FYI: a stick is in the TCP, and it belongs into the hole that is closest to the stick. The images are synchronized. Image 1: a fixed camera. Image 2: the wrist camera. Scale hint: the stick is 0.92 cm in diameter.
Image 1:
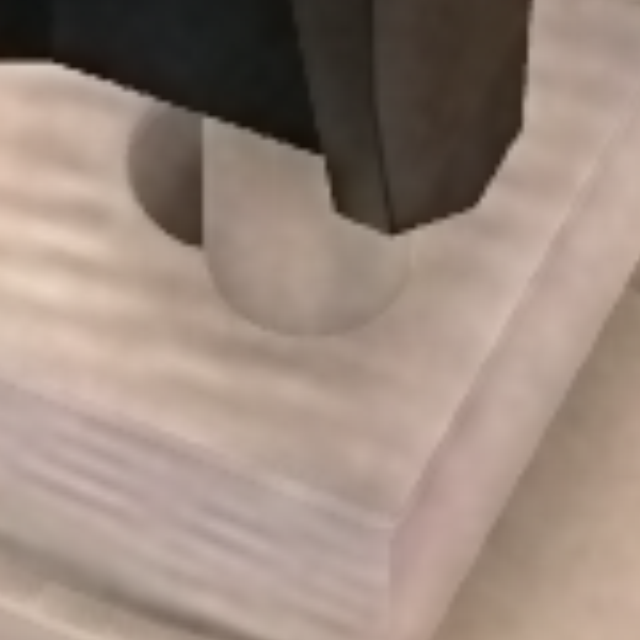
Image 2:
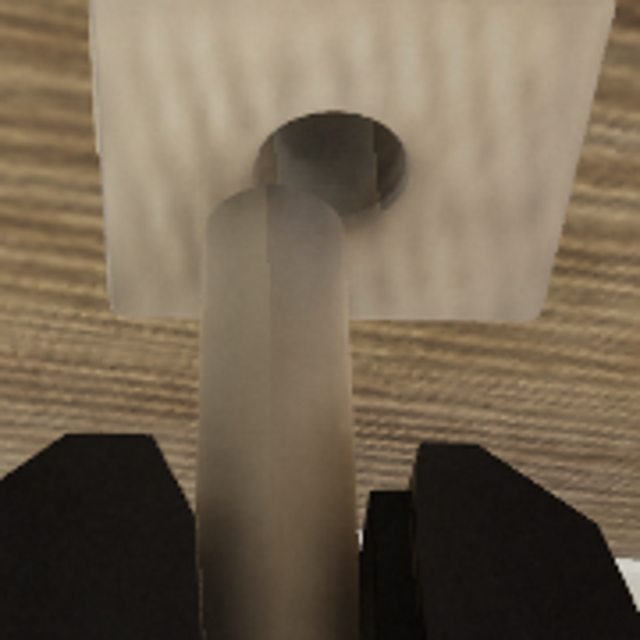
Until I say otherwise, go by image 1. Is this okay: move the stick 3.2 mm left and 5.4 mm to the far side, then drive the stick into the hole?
Yes. It's already straight, so go ahead.

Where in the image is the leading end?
(309, 254)

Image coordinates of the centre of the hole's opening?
(238, 159)

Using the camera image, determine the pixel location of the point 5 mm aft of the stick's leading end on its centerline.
(312, 187)

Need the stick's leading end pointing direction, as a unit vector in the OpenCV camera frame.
[0.07, 0.51, 0.86]

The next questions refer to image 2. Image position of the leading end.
(273, 233)

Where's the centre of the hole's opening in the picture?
(331, 174)

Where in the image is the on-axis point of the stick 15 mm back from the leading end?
(275, 414)

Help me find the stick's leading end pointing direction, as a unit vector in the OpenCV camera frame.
[-0.06, -0.76, 0.65]

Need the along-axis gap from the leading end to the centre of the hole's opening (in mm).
0.3

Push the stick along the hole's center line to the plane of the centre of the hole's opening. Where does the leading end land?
(273, 230)

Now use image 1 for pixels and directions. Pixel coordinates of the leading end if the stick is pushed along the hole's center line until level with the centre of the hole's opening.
(309, 257)

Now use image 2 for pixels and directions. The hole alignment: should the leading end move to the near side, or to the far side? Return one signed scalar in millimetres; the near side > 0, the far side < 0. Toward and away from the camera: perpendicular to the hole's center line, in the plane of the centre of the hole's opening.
4.9

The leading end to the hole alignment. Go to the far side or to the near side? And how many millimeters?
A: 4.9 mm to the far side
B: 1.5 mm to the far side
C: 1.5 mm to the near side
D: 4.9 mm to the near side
D
